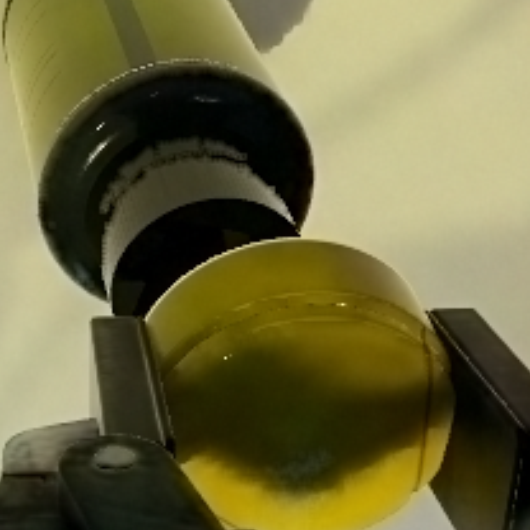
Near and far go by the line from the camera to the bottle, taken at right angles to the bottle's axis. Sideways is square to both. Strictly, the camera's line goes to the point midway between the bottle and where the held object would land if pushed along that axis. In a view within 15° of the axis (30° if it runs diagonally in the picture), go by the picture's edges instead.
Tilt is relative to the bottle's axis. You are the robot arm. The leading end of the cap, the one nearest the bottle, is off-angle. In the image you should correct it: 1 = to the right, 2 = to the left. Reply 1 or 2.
2

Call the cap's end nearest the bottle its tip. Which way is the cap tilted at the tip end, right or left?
Right

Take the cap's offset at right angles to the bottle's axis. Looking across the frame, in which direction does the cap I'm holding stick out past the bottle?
To the right.

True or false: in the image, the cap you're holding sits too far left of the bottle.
False

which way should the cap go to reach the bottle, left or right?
left

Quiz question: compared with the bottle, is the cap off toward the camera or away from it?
Toward it

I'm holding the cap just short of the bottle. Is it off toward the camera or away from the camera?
It's off toward the camera.

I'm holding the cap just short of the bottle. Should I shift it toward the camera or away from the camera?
I should shift it away from the camera.
